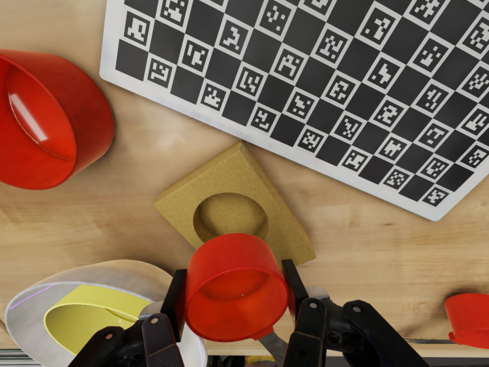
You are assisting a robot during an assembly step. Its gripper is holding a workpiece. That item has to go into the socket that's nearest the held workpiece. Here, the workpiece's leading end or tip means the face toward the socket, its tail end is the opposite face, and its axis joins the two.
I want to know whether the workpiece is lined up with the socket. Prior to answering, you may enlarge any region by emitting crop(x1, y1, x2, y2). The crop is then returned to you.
crop(150, 150, 360, 360)
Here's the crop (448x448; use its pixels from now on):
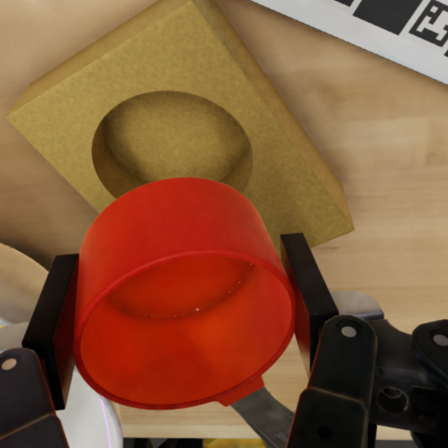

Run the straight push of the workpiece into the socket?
No. Swing the workpiece's tail end 14 degrees left and 5 degrees away from the camera, pivoting on its leading end. Move the workpiece 5.8 mm left and 7.0 mm towards the camera. Then push it straight in.

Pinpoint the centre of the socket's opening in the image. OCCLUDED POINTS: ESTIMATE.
[171, 160]

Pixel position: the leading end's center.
[174, 248]

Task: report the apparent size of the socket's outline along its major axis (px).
162

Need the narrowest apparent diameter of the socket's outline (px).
129

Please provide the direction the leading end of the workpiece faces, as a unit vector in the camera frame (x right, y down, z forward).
[-0.19, -0.42, 0.89]

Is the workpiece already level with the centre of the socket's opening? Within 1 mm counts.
no

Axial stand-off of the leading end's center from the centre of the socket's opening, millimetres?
36.4 mm

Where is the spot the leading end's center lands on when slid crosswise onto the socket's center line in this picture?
[159, 230]

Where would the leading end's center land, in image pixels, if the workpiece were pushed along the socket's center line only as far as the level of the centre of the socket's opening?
[184, 176]

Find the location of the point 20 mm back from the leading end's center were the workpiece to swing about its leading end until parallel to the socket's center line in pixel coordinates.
[166, 300]
